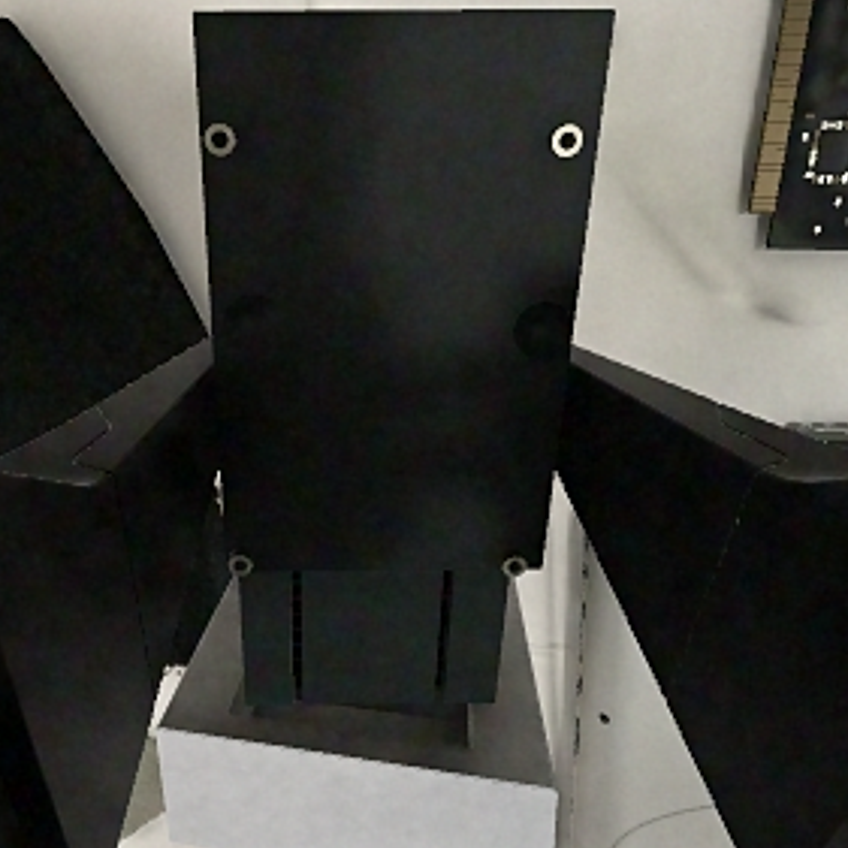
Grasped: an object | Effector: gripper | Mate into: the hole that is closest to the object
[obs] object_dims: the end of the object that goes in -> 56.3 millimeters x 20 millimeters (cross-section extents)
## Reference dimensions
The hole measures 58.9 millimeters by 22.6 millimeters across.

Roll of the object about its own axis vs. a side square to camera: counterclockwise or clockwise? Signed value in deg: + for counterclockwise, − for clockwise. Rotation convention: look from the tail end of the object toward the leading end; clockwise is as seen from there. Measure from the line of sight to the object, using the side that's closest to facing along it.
7
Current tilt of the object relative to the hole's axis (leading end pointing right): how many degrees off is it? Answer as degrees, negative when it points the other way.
-2
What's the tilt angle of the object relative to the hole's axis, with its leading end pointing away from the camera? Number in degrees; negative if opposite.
4
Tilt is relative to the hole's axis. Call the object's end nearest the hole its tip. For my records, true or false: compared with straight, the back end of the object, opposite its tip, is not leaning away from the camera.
True
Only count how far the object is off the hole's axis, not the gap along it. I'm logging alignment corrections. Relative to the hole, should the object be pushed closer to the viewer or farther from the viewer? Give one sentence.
It should be pushed farther from the viewer.
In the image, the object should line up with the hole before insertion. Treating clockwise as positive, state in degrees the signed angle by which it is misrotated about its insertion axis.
-12°
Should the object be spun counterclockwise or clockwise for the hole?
Clockwise
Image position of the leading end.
(366, 666)
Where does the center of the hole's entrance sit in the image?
(352, 690)
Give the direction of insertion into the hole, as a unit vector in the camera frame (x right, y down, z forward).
[0.04, 0.97, 0.23]
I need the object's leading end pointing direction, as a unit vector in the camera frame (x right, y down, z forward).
[0.01, 0.95, 0.30]
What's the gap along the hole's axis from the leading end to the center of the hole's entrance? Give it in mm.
12.5 mm
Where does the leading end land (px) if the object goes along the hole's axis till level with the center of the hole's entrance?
(367, 708)
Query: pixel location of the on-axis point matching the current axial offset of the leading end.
(351, 649)
